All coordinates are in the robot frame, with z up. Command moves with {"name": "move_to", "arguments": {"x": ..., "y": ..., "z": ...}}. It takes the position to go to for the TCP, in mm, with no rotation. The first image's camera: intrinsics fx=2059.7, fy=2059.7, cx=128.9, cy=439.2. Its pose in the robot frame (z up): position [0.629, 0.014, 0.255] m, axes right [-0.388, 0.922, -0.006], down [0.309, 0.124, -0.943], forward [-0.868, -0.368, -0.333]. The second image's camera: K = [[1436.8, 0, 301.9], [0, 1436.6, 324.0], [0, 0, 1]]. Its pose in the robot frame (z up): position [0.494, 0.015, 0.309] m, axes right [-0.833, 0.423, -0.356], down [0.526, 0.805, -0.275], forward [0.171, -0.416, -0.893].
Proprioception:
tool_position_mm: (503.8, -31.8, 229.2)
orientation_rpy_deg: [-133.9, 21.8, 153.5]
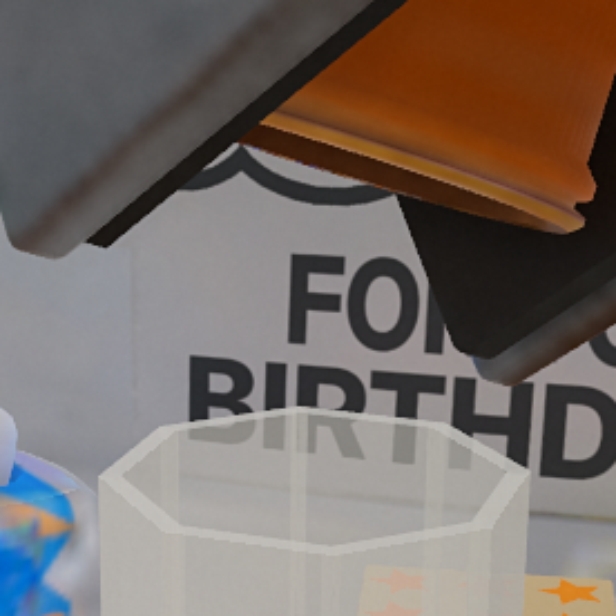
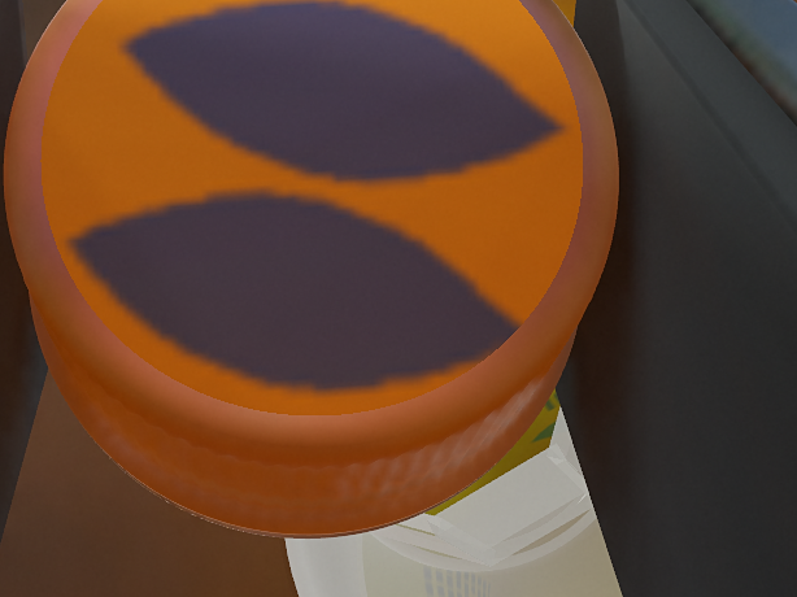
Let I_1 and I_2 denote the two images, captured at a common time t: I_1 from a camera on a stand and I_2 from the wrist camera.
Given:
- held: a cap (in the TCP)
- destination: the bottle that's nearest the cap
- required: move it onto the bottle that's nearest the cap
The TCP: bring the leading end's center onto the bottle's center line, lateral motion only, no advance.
{"name": "move_to", "arguments": {"x": 502.8, "y": -31.7, "z": 229.2}}
